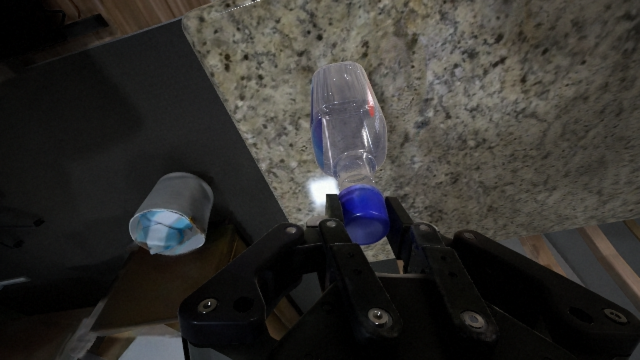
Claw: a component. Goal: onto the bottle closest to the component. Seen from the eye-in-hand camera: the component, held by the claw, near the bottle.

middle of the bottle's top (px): (357, 186)
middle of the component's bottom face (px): (359, 202)
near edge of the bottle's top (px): (354, 172)
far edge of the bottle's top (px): (359, 199)
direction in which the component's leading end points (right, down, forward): [0.00, -0.64, 0.77]
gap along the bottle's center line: 17.0 mm
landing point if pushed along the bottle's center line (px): (356, 184)
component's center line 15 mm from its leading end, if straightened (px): (362, 220)
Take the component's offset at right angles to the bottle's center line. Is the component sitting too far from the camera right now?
No
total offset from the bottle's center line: 2.4 mm
